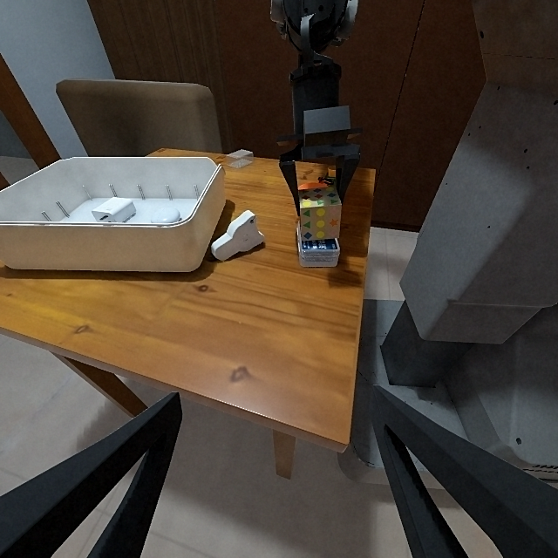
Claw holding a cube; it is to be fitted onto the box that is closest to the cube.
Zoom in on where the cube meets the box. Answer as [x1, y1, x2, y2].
[250, 180, 350, 280]
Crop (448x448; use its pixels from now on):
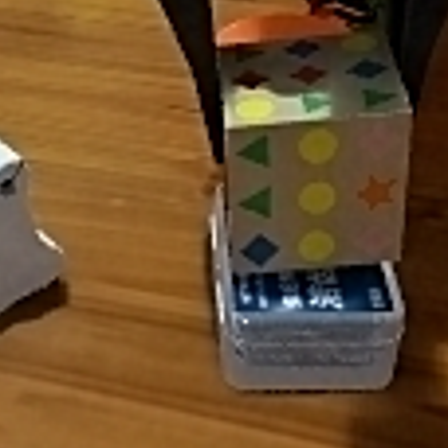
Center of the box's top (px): [303, 243]
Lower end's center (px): [307, 222]
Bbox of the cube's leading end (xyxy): [223, 173, 400, 275]
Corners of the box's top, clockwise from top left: [213, 178], [367, 177], [409, 319], [228, 321]
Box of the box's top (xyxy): [213, 177, 409, 321]
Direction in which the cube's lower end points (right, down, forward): [0.10, 0.71, 0.70]
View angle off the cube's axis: 56.0 deg
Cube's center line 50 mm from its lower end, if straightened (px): [322, 87]
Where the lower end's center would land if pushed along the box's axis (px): [304, 242]
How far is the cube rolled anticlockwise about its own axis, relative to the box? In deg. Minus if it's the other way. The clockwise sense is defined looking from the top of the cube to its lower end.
-0.3
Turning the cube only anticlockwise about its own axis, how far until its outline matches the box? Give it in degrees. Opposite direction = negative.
0.3
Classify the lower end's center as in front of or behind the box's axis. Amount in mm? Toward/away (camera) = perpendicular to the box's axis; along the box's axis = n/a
Unclear from this view: probably between 3.0 mm in front and 8.0 mm behind. A closer look or another angle would help.
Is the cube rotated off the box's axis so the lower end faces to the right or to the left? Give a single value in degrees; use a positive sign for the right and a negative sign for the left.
5.1
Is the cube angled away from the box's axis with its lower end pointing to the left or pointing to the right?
Right
